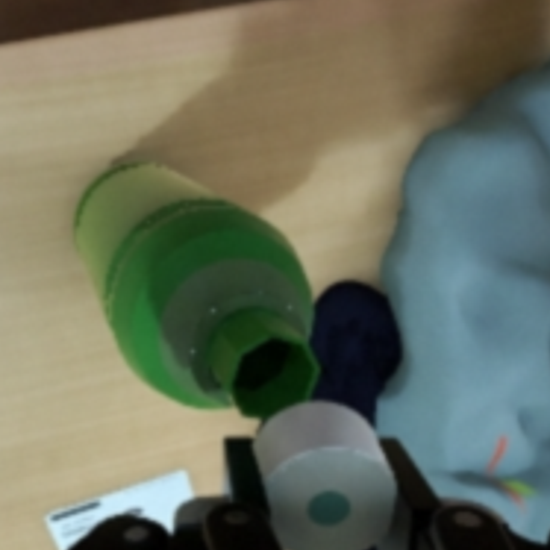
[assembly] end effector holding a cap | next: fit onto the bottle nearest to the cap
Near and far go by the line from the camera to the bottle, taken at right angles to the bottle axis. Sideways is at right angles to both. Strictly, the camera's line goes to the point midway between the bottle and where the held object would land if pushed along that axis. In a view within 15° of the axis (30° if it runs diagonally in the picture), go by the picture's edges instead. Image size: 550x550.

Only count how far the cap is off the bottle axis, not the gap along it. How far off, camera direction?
13.7 mm too far from the camera.
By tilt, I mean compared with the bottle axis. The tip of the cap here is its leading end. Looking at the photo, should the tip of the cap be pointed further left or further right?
It should be pointed further left.
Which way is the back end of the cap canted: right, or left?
It's canted left.
